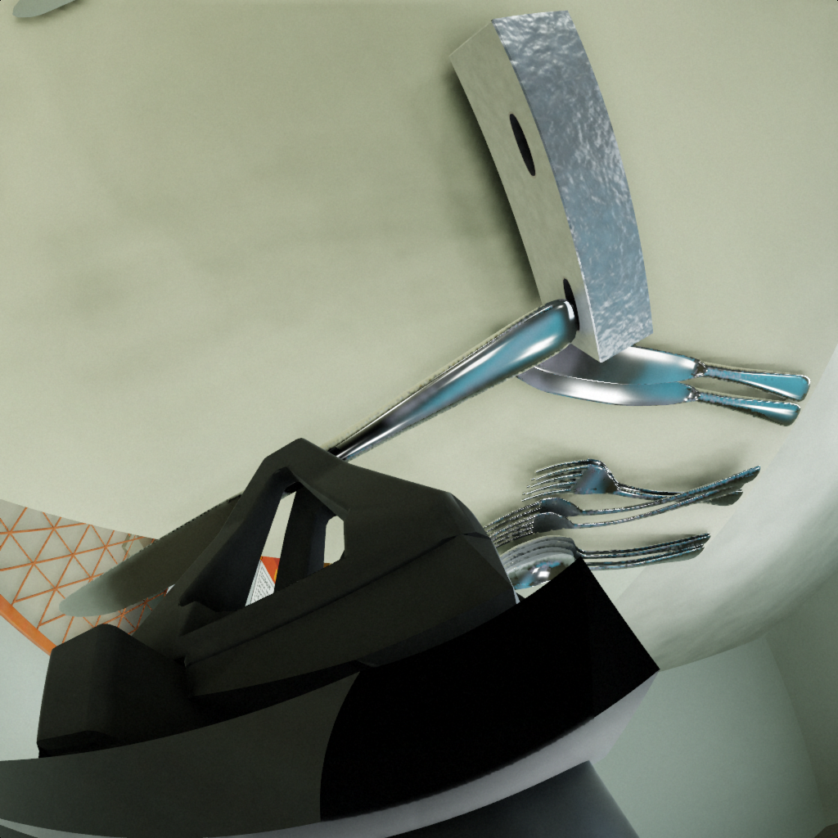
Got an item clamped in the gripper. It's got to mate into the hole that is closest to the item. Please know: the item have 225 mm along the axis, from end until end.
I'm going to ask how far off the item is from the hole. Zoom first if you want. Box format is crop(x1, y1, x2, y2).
crop(410, 220, 640, 450)
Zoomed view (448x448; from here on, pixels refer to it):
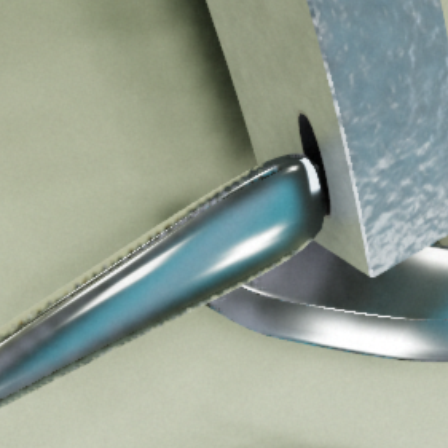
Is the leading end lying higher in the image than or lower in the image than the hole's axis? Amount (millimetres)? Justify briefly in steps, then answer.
Leading end at (320, 187), hole at (315, 165)
Gap along the axis ≈ 0.1 mm
Pushed straight in, it lands at (321, 187)
Its miss has a component of 21.7 px toward the bottom of the picture
Scale that way ≈ 5.9 px/mm
Offset = 21.7 / 5.9 = 3.7 mm
=> lower, 3.7 mm
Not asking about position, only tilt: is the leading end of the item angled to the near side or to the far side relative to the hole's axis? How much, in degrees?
far side, 5 degrees
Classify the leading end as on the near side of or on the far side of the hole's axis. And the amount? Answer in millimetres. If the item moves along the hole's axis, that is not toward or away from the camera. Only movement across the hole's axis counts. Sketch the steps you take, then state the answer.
Leading end at (320, 187), hole at (315, 165)
Gap along the axis ≈ 0.1 mm
Pushed straight in, it lands at (321, 187)
Its miss has a component of 4.3 px to the far side
Scale that way ≈ 2.5 px/mm
Offset = 4.3 / 2.5 = 1.7 mm
=> far side, 1.7 mm
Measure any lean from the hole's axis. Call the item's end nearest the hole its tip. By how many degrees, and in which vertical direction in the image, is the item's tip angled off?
2° up
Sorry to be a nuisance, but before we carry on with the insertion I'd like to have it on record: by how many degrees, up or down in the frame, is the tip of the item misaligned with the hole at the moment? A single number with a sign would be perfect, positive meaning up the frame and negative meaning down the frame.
+2°
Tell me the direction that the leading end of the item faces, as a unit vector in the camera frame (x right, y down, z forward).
[0.86, -0.50, 0.09]
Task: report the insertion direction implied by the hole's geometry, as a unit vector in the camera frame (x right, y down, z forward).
[0.88, -0.47, 0.00]
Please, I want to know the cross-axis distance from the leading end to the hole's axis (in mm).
4.1 mm
